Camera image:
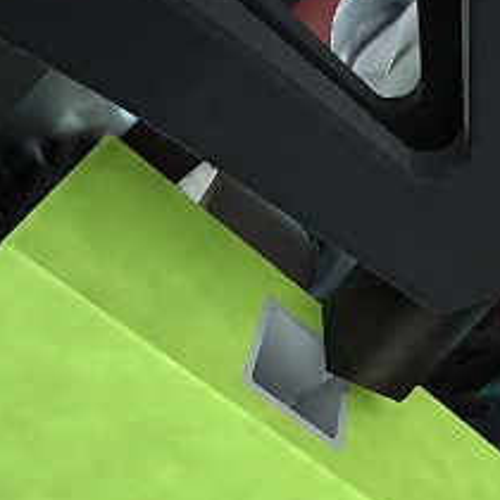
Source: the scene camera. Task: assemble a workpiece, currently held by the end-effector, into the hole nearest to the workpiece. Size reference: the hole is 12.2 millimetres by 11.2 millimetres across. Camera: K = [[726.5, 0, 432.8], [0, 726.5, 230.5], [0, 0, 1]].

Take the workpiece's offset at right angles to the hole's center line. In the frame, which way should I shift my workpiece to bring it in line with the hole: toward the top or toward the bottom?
top
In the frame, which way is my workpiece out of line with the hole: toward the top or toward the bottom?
bottom
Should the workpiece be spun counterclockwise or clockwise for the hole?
Clockwise
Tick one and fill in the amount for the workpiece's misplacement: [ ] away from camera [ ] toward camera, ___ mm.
Away from camera, 5.4 mm
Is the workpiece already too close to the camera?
No
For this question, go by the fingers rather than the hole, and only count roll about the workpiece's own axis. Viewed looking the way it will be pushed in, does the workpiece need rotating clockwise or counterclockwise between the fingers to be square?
clockwise
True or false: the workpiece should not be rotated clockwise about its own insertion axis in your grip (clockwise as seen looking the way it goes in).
False
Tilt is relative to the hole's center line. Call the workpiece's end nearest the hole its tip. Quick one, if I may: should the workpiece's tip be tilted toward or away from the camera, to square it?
Toward
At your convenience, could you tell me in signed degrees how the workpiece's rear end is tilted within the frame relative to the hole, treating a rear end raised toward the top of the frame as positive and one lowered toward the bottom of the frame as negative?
+9.6°
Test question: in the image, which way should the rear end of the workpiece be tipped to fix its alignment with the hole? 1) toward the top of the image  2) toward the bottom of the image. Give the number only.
2
